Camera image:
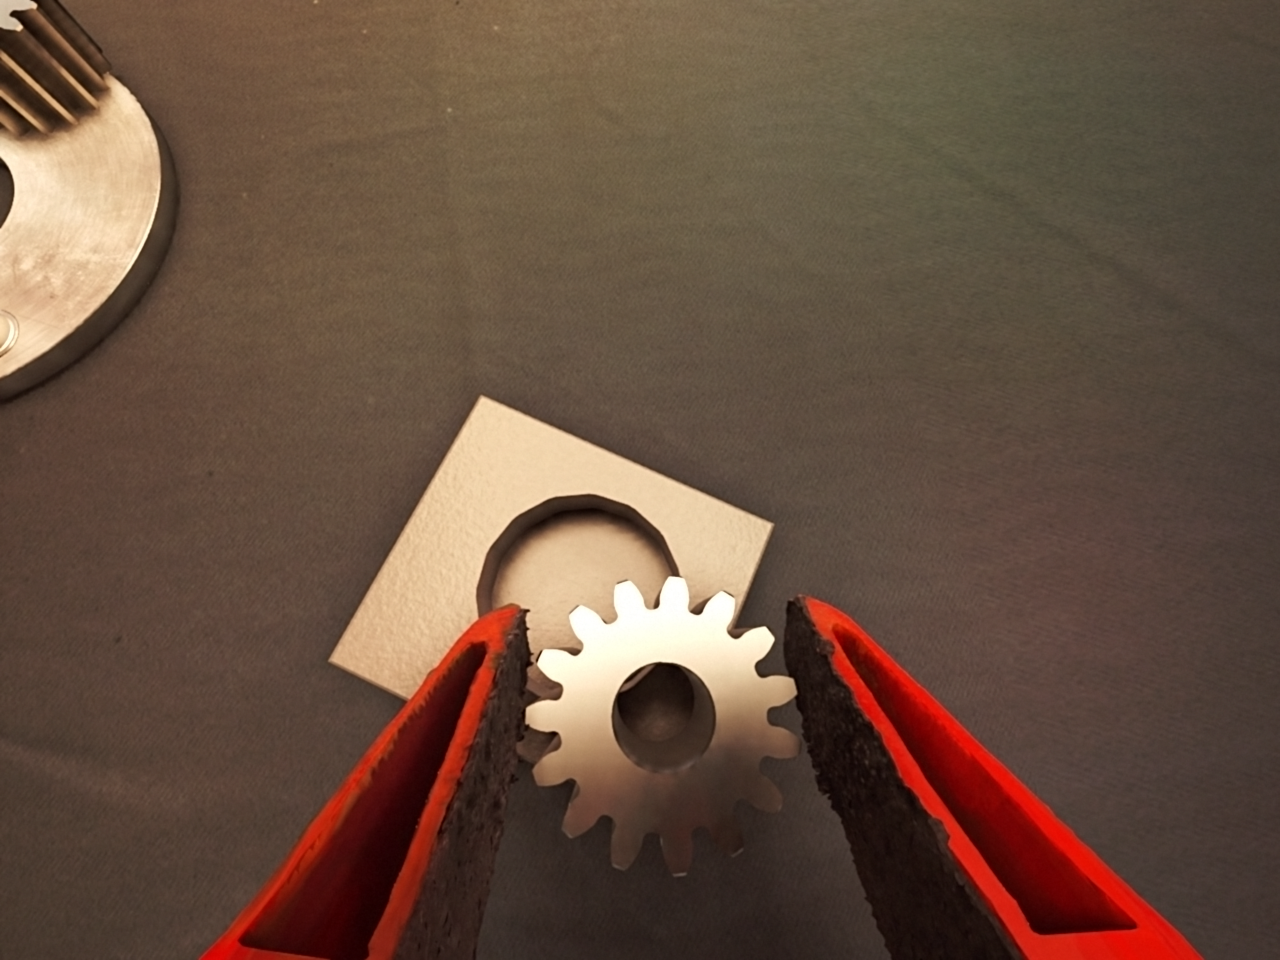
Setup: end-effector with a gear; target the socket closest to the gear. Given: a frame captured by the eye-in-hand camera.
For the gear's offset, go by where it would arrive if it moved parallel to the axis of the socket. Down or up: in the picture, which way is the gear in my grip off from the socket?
down
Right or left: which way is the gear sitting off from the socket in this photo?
right
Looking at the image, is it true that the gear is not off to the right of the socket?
No
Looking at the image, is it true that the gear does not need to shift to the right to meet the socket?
Yes
